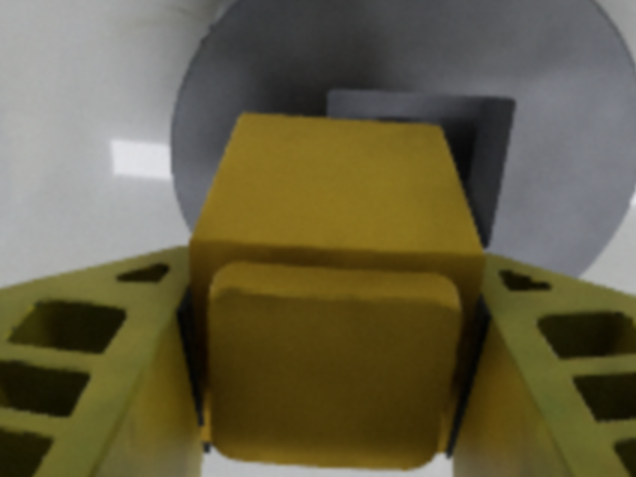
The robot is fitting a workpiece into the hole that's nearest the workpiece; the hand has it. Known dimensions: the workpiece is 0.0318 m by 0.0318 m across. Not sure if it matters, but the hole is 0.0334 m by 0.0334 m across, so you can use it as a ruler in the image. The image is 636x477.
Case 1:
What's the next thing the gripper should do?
Tilt the workpiece's tail end 6° further from the camera, pivoting on its leading end. Move the workpiece 14.1 mm to the right and 4.1 mm further from the camera. Then slide it straight in.
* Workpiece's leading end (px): (334, 209)
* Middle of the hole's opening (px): (414, 175)
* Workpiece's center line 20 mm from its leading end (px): (332, 277)
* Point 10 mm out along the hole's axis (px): (419, 205)
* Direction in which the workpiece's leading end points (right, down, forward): [0.01, -0.27, 0.96]
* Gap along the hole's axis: 15.3 mm
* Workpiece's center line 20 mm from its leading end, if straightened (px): (332, 288)
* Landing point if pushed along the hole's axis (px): (335, 162)
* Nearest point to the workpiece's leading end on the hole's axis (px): (422, 223)
